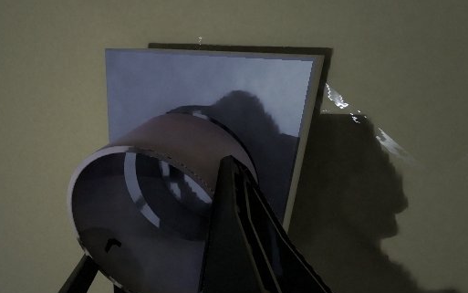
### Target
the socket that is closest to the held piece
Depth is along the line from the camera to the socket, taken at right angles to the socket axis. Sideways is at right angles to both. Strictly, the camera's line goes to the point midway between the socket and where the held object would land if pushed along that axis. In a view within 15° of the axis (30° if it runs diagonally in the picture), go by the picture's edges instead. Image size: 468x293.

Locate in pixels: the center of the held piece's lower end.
(183, 184)
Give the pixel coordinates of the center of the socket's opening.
(190, 179)
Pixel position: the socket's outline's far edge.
(152, 210)
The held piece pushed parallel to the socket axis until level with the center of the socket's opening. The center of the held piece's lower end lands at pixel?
(194, 175)
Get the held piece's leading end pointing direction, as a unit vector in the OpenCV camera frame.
[0.41, -0.39, 0.83]
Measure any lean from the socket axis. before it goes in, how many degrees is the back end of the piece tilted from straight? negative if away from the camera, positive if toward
+2°
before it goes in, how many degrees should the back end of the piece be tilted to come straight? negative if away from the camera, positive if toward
-2°
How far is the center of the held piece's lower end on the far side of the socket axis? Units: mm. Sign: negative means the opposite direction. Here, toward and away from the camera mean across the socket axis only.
-4.2
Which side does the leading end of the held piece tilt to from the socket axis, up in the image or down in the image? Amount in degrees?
up, 7°
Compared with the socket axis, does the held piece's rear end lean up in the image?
no
